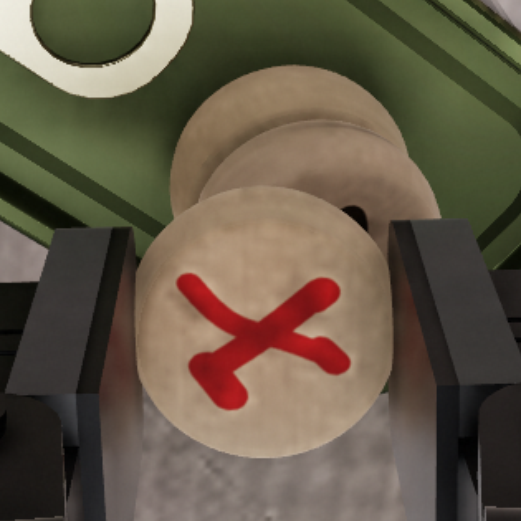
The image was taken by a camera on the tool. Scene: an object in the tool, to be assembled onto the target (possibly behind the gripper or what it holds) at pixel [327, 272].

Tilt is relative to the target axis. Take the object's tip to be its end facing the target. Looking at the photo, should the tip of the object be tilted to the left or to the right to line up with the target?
To the left.
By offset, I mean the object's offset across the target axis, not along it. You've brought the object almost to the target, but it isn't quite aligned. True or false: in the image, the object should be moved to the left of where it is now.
False
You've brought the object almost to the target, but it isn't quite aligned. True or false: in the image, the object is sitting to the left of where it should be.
True
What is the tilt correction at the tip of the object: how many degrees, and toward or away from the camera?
17° toward the camera
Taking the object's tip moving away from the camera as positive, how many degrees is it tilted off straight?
17°
